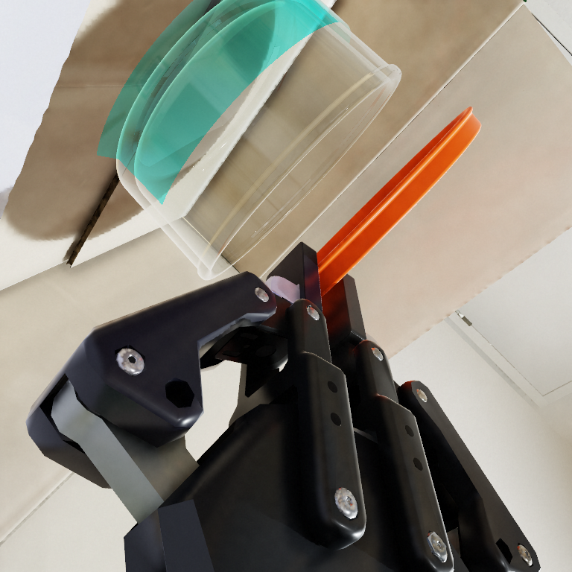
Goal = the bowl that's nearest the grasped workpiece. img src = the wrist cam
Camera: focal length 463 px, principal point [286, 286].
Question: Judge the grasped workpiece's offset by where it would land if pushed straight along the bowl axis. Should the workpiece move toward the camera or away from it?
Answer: away
